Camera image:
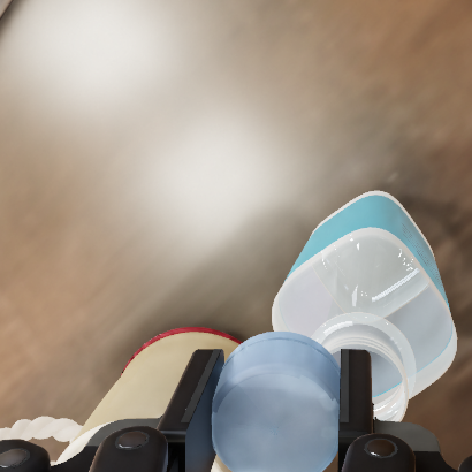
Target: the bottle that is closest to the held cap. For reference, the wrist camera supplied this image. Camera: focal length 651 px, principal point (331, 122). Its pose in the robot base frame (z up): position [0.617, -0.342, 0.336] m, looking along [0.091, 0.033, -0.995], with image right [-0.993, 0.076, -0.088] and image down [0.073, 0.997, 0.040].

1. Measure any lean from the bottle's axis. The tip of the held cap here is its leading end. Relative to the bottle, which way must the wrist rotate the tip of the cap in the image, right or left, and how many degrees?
Right, 5.7 degrees
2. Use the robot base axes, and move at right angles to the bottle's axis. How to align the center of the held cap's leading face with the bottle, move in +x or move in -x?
-x
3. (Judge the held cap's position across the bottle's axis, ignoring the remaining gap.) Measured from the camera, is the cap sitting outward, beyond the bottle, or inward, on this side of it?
Inward
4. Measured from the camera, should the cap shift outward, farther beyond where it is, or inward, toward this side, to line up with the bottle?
Outward
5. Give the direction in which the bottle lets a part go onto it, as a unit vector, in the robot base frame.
[0.00, 0.00, -1.00]
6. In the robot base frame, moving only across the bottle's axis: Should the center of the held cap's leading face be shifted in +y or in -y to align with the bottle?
+y
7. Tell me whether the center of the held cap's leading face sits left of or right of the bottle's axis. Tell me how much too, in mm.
left, 18.5 mm
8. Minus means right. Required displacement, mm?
-18.5 mm
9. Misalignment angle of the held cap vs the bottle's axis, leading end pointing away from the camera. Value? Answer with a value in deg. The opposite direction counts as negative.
-6.3
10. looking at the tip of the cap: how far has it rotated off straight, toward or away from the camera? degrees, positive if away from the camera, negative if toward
-6.3°
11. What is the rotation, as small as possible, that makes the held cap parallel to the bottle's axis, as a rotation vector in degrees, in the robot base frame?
[8, 4, 0]
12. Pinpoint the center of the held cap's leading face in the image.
(281, 388)
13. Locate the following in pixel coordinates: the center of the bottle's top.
(356, 395)
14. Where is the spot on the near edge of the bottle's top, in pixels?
(367, 345)
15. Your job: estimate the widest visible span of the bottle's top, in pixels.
106 px
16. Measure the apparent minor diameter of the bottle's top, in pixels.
100 px
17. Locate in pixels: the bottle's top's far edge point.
(344, 444)
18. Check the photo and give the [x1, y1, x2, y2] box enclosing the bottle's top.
[304, 344, 408, 446]
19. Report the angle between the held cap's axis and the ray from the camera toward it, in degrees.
32.3 degrees
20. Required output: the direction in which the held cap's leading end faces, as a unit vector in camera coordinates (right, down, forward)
[0.02, -0.17, 0.99]
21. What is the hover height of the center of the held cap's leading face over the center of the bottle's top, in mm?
10.4 mm
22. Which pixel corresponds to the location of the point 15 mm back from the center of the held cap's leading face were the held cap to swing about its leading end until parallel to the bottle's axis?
(270, 419)
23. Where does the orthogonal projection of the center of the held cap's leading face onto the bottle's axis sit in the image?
(353, 415)
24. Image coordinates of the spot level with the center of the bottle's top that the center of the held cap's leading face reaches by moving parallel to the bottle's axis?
(288, 370)
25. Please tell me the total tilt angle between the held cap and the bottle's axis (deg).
8.5 degrees
